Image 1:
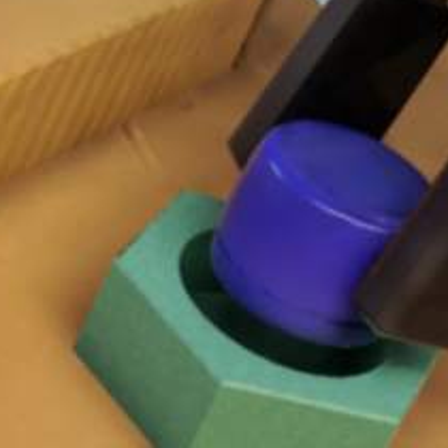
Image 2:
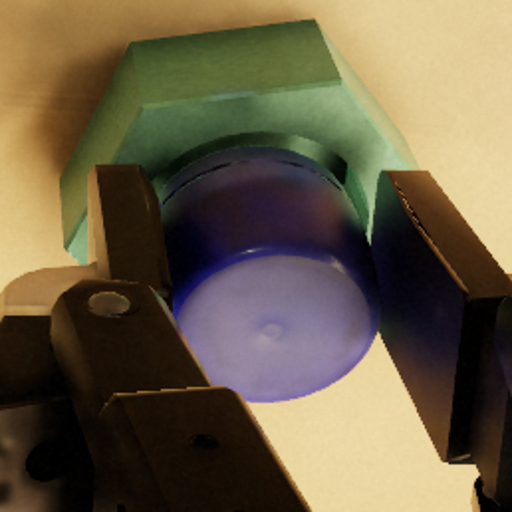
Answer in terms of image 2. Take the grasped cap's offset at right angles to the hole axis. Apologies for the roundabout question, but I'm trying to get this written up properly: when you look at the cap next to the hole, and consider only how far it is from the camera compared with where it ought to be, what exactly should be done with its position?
Move it farther from the camera
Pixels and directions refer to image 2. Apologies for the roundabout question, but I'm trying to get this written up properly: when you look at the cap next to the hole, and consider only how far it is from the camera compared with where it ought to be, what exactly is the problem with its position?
It's too close to the camera
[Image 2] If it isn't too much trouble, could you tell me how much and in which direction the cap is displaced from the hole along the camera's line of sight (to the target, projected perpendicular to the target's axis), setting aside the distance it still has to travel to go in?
2.2 mm toward the camera
